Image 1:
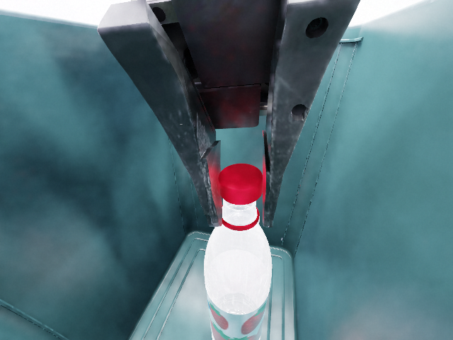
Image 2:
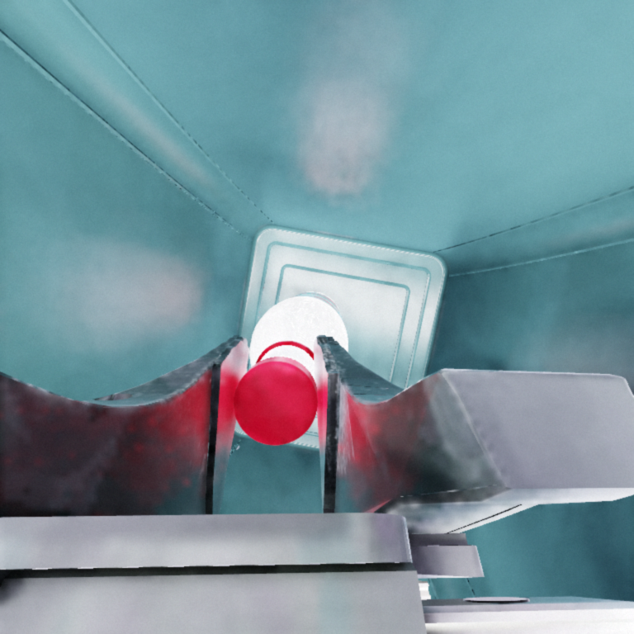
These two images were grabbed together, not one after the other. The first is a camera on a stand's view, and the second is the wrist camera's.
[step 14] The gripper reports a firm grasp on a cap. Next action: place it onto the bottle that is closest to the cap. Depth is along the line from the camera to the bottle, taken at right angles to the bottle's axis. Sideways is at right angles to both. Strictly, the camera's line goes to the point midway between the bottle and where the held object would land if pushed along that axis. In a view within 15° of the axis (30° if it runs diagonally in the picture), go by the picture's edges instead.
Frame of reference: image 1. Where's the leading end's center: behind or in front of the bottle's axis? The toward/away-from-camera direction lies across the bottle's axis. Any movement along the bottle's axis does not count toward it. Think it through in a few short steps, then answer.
Image 1: leading end at (240, 189), bottle at (239, 199)
Image 2: leading end at (278, 395), bottle at (283, 383)
Let g be the gap along the axis, d the offset away from image 1's camera, and s the offset to the right in image 1
s ≈ 0.9 mm
In image 1 it looks 7.5 mm out along the axis: 0.77 g + 0.63 d = 7.5
In image 2 it looks 5.0 mm out along the axis: 0.33 g + 0.86 d + 0.4 s = 5.0
Solving: g = 7.8 mm, d = 2.4 mm
Answer: behind
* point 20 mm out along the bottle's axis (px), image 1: (240, 177)
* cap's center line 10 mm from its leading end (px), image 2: (276, 401)
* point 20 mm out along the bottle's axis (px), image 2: (275, 400)
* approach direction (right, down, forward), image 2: [0.04, -0.11, 0.99]
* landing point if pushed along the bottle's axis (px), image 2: (281, 389)
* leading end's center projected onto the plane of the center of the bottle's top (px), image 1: (240, 197)
